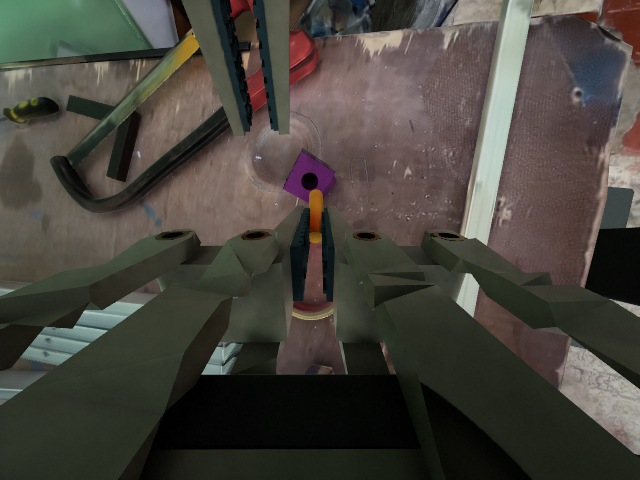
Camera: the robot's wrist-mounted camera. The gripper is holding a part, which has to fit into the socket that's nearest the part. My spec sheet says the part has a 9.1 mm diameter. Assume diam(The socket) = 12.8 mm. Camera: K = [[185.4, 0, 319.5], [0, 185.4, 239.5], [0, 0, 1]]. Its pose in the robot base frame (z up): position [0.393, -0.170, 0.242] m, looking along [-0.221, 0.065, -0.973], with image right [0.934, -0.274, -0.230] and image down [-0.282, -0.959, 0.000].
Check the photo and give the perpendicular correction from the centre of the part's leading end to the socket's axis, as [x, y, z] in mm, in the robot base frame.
[-2.0, 4.3, 3.2]

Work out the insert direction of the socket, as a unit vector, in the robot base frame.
[-0.12, 0.55, -0.83]

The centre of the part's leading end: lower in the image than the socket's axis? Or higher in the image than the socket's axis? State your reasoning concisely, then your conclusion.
Leading end at [316, 193], socket at [309, 181]
Gap along the axis ≈ 17.4 mm
Pushed straight in, it lands at [314, 187]
Its miss has a component of 5.8 px toward the bottom of the picture
Scale that way ≈ 1.34 px/mm
Offset = 5.8 / 1.34 = 4.3 mm
Answer: Lower

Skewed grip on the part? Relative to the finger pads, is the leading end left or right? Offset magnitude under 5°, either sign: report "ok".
ok

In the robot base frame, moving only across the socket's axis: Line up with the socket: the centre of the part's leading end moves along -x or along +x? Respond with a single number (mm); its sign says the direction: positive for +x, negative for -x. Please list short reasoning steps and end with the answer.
Move right ≈ -3.8 mm, along [0.93, -0.23, -0.29]
Move toward the bottom of the picture ≈ -4.3 mm, along [-0.35, -0.80, -0.48]
x: -3.8 × 0.93 + -4.3 × -0.35 = -2.0 mm
Answer: -2.0

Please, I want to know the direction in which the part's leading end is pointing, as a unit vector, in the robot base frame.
[0.03, 0.72, -0.69]

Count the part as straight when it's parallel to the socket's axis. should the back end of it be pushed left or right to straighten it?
right

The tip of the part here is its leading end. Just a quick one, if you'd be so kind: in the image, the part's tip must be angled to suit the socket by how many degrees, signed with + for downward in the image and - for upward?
+15°

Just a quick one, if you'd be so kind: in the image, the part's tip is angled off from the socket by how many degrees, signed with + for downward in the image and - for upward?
-15°

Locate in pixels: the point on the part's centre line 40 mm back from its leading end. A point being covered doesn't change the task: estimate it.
[315, 232]

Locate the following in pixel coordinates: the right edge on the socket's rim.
[318, 181]

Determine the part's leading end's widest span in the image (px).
12 px

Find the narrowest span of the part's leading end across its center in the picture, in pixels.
10 px

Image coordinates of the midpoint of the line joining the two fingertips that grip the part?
[315, 225]

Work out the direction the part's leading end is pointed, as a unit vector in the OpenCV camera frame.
[-0.01, -0.70, 0.71]

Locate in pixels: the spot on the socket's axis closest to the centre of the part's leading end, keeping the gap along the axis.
[310, 187]

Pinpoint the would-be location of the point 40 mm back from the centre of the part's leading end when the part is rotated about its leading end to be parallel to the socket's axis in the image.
[320, 215]
